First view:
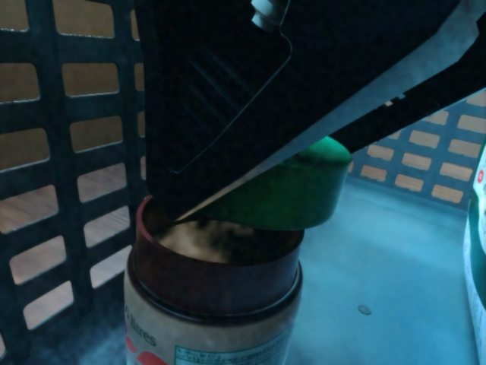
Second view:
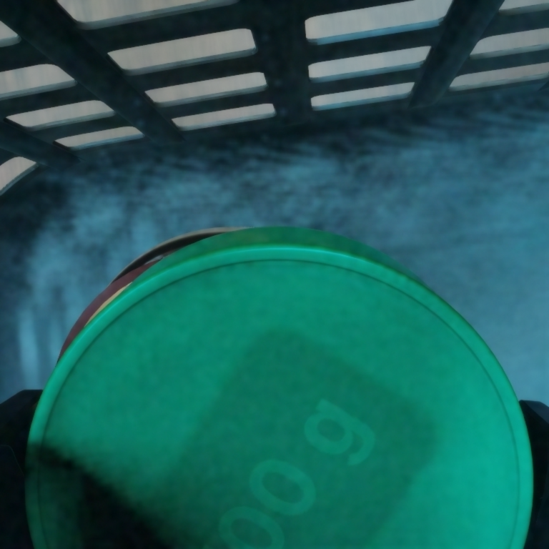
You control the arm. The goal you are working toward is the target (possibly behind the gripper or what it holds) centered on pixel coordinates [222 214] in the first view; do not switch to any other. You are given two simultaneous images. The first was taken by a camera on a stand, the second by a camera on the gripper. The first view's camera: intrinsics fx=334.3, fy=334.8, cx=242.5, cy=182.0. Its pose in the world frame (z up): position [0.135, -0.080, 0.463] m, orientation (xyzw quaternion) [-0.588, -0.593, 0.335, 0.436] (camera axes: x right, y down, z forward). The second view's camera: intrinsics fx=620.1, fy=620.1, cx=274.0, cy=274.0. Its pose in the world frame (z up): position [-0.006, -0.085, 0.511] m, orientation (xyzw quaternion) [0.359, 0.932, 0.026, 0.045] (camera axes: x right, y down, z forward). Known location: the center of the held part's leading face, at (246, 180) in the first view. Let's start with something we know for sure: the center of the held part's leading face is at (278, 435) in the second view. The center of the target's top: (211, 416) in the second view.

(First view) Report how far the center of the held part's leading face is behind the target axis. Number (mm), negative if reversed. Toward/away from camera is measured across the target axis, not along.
+10.2
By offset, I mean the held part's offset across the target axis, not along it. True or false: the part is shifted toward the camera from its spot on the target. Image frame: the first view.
False
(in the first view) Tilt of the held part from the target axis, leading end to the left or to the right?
left
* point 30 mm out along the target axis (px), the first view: (231, 133)
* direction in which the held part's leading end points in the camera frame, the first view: [-0.22, 0.90, 0.39]
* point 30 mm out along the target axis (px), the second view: (173, 487)
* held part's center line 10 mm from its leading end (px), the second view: (278, 464)
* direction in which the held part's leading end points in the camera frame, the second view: [0.00, -0.15, 0.99]
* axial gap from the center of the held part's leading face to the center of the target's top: 10.0 mm
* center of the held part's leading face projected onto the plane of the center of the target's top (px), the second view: (281, 416)
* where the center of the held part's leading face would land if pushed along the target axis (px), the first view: (243, 204)
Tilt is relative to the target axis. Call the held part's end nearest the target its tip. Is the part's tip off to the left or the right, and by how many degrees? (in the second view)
The left, 5°
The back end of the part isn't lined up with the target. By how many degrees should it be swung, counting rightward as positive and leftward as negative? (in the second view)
-5°
